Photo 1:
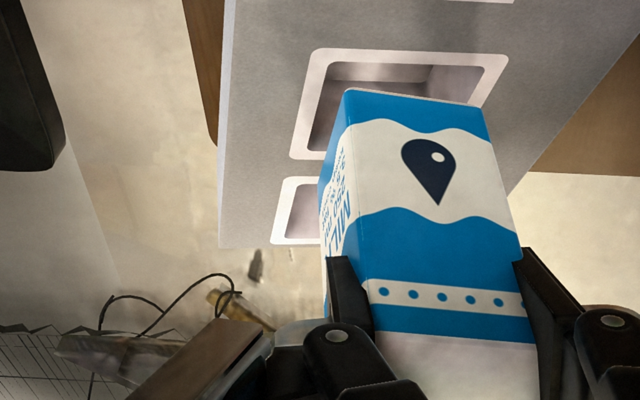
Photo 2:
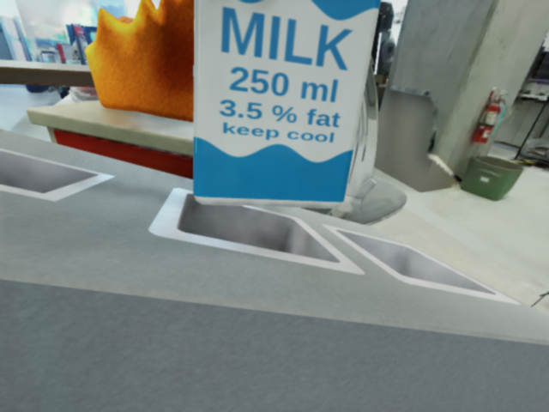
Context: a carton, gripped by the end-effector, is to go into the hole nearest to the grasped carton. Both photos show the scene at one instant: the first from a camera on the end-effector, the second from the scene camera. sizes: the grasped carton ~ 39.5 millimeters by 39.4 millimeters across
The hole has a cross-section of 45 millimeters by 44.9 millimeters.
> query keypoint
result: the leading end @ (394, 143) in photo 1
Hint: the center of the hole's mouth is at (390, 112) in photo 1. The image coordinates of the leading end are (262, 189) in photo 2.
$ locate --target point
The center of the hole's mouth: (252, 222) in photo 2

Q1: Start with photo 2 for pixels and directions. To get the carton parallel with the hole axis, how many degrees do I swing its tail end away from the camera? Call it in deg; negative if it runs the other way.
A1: 8
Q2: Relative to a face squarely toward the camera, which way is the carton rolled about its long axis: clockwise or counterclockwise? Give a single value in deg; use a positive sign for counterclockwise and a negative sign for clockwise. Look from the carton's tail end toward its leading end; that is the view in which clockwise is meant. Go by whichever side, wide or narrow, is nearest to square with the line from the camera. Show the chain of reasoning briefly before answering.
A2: Across its leading end, its midline runs from (200, 186) to (319, 192)
Square to the camera, that would run from (201, 184) to (321, 195)
So it's rolled about 9° counterclockwise
So: 9
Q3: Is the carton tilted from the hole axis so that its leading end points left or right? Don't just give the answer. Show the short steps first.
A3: Leading end at (262, 189)
30 mm back along its center line: (271, 88)
If it were straight, that would be at (290, 95)
The difference has a component of 20.4 px left
At about 3.4 px/mm, that's 20.4 / 3.4 = 6.0 mm
Its tail end leans asin(6.0 / 30) = 12° that way, so its leading end points right
So: right
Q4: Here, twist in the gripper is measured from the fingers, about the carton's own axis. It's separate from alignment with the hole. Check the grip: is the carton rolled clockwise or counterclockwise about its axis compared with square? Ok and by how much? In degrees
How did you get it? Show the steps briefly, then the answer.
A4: Across its leading end, its midline runs from (200, 186) to (319, 192)
Square in the fingers, that would run from (200, 190) to (314, 189)
So it's rolled about 12° clockwise
So: 12° clockwise
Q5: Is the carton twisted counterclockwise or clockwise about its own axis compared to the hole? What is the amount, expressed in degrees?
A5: 3° clockwise
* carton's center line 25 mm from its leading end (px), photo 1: (404, 208)
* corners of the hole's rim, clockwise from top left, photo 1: (328, 61), (488, 66), (439, 152), (305, 151)
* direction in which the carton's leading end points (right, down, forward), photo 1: [-0.04, -0.75, 0.66]
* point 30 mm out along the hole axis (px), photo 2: (280, 132)
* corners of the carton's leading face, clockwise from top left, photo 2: (204, 173), (302, 179), (343, 211), (193, 206)
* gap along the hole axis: 11.4 mm
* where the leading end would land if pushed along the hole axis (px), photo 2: (252, 222)
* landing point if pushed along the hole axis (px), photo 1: (389, 111)
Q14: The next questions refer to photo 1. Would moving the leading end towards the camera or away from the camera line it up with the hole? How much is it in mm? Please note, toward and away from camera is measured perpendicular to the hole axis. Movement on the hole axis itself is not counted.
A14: 0.4 mm away
